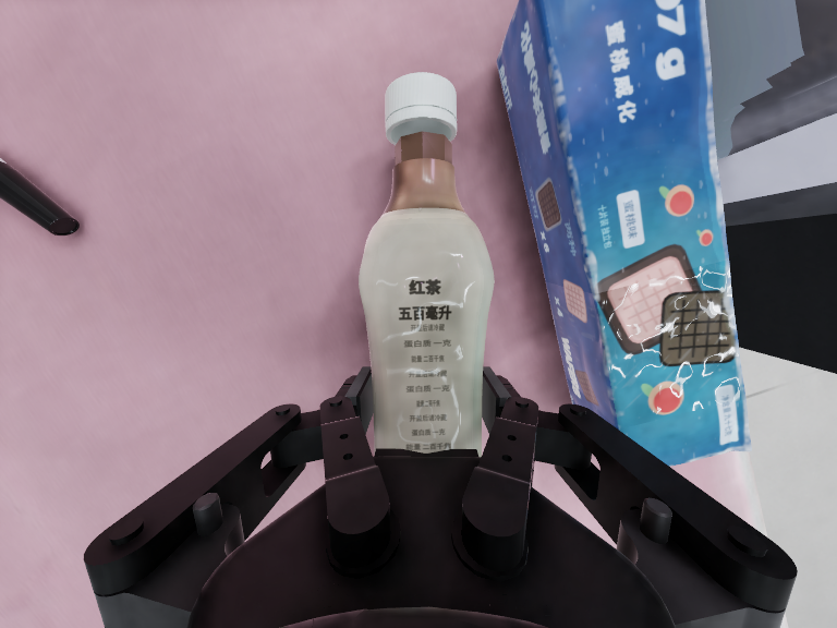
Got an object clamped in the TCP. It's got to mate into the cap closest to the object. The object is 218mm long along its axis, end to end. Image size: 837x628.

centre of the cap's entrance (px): [421, 135]
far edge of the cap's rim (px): [421, 148]
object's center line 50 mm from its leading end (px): [424, 258]
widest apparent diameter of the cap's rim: 62 px
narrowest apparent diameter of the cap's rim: 29 px
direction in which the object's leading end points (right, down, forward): [-0.01, -0.99, -0.16]
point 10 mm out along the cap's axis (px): [421, 160]
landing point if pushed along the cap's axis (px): [423, 137]
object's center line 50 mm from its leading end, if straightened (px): [425, 258]
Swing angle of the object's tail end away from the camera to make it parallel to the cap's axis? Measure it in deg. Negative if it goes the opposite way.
+0.9
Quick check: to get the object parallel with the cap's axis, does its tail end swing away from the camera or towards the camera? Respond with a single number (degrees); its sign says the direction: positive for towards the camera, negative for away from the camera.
-0.9
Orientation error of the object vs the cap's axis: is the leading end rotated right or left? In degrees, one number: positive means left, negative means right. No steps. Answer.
-0.4
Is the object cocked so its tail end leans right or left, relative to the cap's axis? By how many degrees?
left, 0.4°
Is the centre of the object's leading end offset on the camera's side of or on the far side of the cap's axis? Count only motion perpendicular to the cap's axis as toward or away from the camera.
far side
